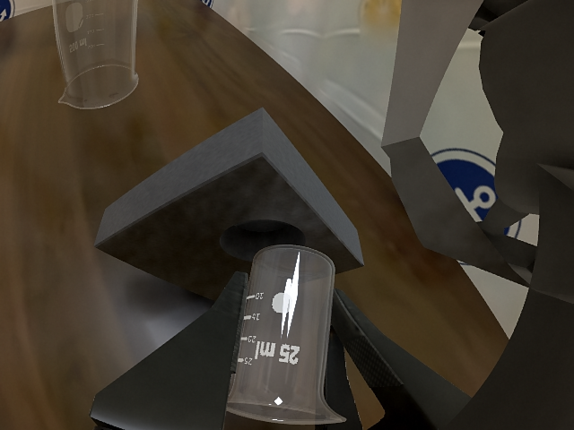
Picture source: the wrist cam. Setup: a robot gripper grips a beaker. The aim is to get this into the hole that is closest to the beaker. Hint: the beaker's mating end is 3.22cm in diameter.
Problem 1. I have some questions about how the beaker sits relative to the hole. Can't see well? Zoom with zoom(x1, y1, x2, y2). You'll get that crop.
zoom(100, 150, 380, 430)
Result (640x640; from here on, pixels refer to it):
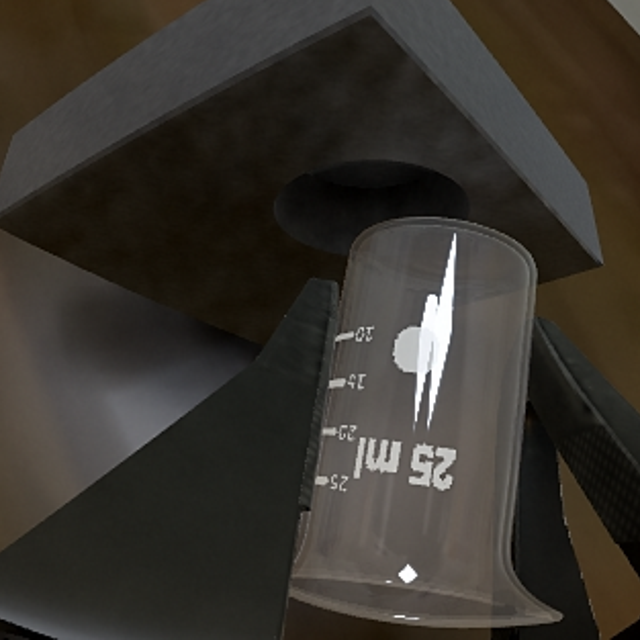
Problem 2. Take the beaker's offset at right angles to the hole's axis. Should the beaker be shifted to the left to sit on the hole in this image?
Yes
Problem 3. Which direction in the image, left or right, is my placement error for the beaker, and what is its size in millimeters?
Right, 12.3 mm
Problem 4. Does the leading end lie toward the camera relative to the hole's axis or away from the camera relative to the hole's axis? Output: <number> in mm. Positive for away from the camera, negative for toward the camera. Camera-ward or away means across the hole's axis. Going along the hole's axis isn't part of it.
4.6
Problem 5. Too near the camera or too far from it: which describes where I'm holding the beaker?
Too far from it.
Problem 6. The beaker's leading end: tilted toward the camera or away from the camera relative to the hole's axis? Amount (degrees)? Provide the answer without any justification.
Toward, 4 degrees
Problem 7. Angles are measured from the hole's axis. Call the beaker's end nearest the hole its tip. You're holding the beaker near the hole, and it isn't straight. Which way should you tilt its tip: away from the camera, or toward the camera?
away
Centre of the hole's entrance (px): (372, 214)
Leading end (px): (445, 250)
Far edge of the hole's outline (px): (378, 256)
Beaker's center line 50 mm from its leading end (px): (403, 544)
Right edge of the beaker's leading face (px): (532, 260)
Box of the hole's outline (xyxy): [273, 160, 470, 256]
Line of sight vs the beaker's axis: 68 degrees
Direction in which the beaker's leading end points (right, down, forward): [0.13, -0.85, 0.51]
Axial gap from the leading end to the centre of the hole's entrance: 5.2 mm
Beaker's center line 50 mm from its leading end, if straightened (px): (467, 546)
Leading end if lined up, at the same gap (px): (372, 241)
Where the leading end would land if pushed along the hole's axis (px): (443, 223)
